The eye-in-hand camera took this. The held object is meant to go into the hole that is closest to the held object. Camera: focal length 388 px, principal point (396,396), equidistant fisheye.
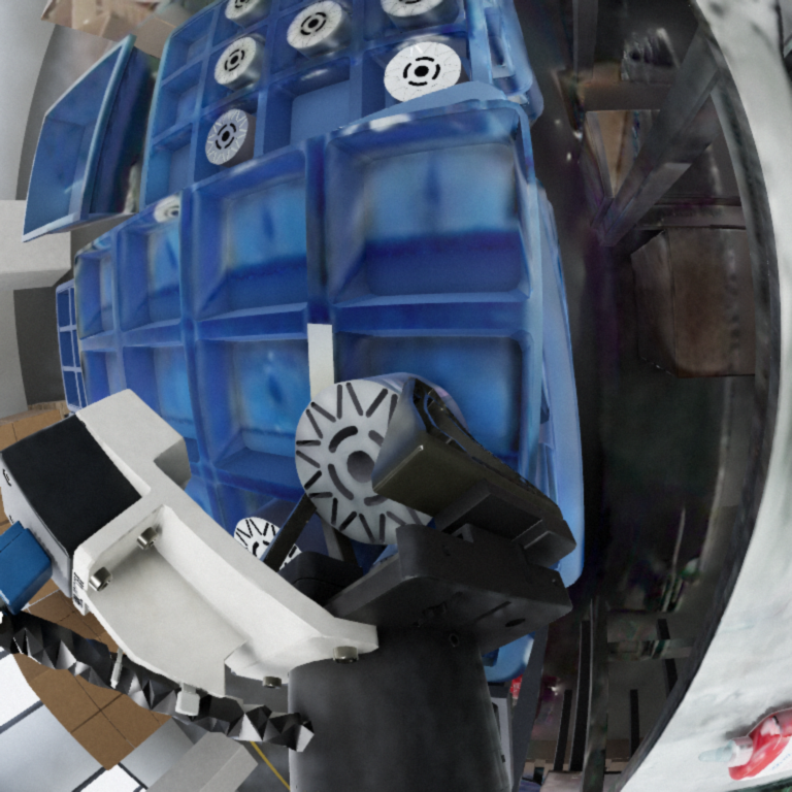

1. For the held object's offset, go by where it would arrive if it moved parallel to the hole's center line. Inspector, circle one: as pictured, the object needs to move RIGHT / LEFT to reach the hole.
Right

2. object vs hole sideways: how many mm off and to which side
10.5 mm, left

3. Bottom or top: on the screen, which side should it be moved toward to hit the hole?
top

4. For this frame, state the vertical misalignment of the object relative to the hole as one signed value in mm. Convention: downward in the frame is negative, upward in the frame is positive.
-9.1 mm

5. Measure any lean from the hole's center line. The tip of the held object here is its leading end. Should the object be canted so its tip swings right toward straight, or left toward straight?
Left

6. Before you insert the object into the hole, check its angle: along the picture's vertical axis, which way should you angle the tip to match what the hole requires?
Up

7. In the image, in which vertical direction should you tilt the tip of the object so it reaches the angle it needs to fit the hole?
Up

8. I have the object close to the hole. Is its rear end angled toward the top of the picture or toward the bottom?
Top
